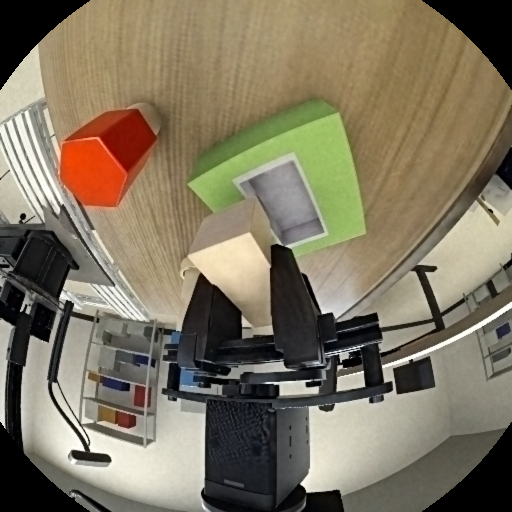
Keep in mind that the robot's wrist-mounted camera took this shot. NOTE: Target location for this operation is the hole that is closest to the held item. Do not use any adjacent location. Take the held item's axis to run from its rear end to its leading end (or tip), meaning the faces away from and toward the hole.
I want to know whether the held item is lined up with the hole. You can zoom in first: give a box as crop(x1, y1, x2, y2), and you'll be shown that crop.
crop(130, 100, 360, 330)
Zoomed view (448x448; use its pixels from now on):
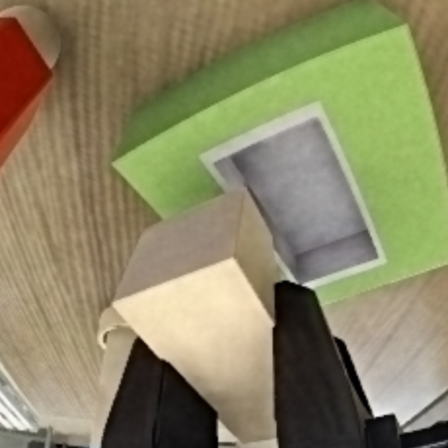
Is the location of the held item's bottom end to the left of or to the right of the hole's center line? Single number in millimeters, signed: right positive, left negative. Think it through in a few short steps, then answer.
Leading end at [247, 295], hole at [307, 215]
Gap along the axis ≈ 35.2 mm
Pushed straight in, it lands at [245, 214]
Its miss has a component of 62.2 px left
Scale that way ≈ 2.92 px/mm
Offset = 62.2 / 2.92 = 21.3 mm
Answer: -21.3
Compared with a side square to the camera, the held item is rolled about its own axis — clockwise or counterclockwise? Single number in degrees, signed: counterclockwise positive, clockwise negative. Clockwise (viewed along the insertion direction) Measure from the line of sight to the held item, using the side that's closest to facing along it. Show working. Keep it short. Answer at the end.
Across its leading end, its midline runs from [203, 309] to [296, 280]
Square to the camera, that would run from [196, 289] to [299, 301]
So it's rolled about 31° counterclockwise
Answer: +31
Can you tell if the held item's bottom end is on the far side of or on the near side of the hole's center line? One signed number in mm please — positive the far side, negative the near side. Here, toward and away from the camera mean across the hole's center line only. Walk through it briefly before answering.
Leading end at [247, 295], hole at [307, 215]
Gap along the axis ≈ 35.2 mm
Pushed straight in, it lands at [245, 214]
Its miss has a component of 7.8 px to the near side
Scale that way ≈ 2.18 px/mm
Offset = 7.8 / 2.18 = 3.6 mm
Answer: -3.6
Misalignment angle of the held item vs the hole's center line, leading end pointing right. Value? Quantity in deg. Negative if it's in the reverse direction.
+4
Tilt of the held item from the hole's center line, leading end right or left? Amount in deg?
right, 4°
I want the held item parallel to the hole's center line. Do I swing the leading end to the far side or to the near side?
near side
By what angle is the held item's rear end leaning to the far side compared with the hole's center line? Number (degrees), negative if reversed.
-12
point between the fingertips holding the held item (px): [238, 321]
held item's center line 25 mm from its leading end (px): [239, 364]
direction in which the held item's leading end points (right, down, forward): [0.08, -0.67, 0.73]
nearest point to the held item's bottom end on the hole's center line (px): [322, 295]
